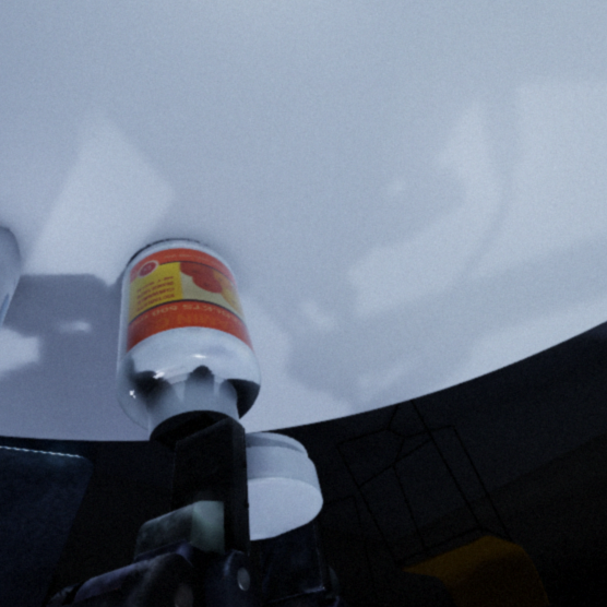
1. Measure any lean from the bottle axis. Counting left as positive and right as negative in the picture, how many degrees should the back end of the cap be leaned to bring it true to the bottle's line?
-5°
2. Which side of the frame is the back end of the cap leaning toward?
Left
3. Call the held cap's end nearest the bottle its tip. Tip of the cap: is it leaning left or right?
Right.
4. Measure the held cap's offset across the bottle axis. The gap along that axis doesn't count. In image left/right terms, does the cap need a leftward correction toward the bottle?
Yes
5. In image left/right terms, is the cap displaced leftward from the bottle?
No
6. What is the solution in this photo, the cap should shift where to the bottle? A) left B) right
A
